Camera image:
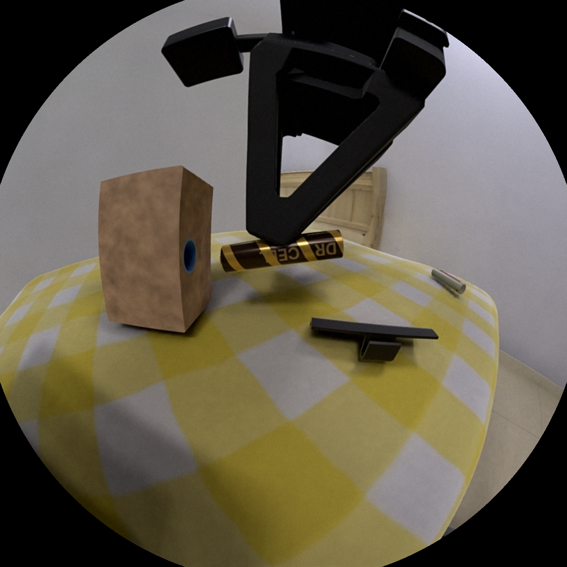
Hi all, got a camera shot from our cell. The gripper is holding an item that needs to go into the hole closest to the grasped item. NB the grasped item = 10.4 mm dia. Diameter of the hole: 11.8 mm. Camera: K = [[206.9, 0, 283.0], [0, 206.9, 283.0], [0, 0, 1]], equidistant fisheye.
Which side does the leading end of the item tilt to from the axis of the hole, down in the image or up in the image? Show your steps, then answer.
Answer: Leading end at (221, 259)
30 mm back along its center line: (301, 248)
If it were straight, that would be at (301, 263)
The difference has a component of 15.1 px up in the image
At about 2.74 px/mm, that's 15.1 / 2.74 = 5.5 mm
Its tail end leans asin(5.5 / 30) = 11° that way, so its leading end points down in the image
=> Down

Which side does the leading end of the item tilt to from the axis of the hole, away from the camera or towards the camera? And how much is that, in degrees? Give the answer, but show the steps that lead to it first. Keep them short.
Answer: If it were straight, the item would be seen about 76° from end-on
It's seen about 70° from end-on
Its tail end leans 76 - 70 = 6° towards the camera, so its leading end points away from the camera
=> Away, 6 degrees

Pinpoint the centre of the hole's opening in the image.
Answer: (190, 255)

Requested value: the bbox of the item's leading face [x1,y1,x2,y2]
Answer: [216, 246, 226, 273]

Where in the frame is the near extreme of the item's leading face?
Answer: (216, 260)

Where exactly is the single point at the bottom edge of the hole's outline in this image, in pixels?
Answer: (189, 271)

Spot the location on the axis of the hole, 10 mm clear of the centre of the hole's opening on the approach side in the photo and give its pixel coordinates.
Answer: (214, 256)

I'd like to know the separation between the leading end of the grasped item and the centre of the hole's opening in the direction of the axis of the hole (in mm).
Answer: 12.6 mm

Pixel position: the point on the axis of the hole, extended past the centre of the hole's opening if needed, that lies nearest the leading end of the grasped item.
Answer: (221, 256)

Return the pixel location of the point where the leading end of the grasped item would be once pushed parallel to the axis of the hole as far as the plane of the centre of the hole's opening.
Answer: (190, 259)
